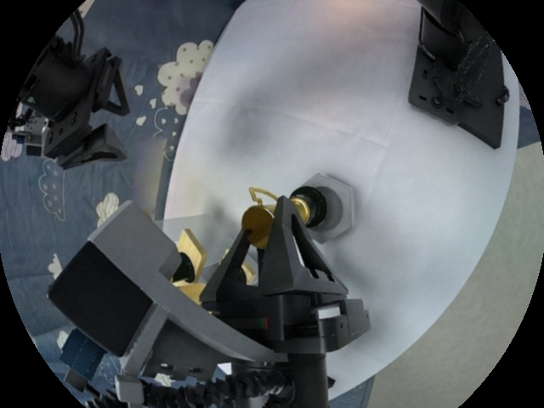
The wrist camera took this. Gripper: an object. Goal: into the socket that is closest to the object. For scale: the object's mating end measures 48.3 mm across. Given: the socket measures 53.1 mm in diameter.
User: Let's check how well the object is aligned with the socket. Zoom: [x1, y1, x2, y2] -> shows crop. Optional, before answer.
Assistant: [250, 120, 380, 250]
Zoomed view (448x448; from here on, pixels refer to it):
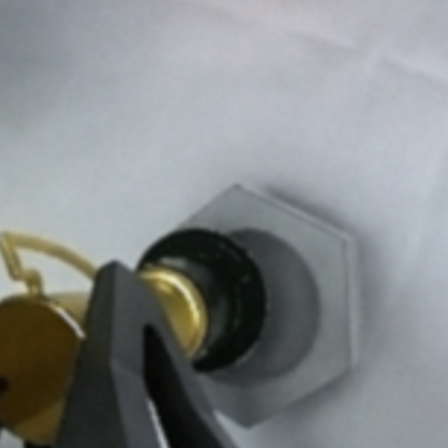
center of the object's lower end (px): [196, 301]
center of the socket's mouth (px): [242, 308]
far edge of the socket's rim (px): [171, 326]
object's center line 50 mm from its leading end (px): [129, 330]
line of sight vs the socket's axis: 18 deg
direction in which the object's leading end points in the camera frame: [0.51, -0.13, 0.85]
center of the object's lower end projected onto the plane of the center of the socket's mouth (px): [204, 299]
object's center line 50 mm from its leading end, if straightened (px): [126, 316]
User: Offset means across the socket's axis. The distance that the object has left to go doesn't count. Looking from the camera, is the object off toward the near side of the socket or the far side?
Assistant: Far side
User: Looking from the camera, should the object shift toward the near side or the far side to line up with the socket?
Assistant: Near side
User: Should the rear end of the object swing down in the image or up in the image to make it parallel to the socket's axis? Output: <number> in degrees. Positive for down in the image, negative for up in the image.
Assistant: -4
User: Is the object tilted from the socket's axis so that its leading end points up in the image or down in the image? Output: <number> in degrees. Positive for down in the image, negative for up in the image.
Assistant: -4
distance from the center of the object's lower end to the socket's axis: 13.6 mm
